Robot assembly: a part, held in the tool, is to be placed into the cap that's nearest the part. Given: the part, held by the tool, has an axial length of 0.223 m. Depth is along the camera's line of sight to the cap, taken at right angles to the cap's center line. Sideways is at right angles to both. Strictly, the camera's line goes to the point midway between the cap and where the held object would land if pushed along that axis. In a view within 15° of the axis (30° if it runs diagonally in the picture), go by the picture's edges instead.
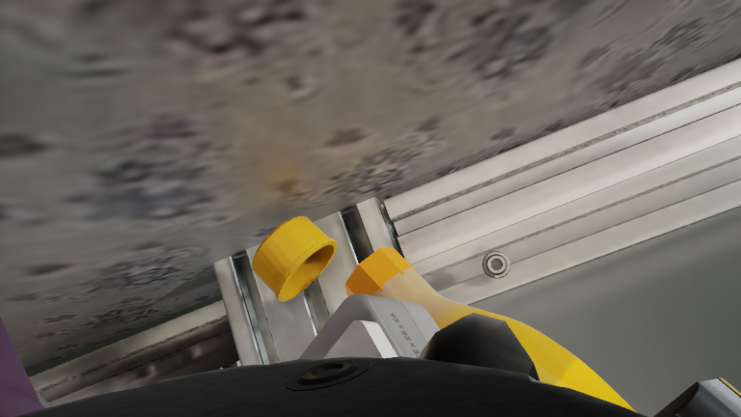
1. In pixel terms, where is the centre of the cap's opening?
[308, 271]

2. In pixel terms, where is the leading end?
[369, 270]

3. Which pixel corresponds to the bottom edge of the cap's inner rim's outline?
[283, 297]

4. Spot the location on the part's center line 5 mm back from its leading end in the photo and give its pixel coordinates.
[377, 278]

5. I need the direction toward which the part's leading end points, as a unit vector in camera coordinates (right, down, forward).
[-0.64, -0.64, 0.43]

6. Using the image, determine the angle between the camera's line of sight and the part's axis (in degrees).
70 degrees

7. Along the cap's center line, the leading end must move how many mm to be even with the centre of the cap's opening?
17 mm

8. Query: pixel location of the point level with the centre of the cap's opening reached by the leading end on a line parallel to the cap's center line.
[340, 243]

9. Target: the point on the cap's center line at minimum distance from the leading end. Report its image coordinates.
[338, 299]

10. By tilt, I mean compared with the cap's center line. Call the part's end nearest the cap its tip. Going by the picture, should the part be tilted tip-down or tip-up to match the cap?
tip-down

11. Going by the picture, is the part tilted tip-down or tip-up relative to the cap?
tip-up

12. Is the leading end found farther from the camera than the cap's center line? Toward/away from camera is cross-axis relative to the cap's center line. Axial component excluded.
yes

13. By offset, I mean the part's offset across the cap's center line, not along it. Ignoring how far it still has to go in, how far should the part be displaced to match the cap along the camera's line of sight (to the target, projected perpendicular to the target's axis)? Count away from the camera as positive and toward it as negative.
-6 mm

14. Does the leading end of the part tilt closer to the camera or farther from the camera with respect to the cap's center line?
farther

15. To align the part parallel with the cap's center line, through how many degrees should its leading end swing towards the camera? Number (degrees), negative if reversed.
9

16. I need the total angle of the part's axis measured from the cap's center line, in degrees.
10 degrees
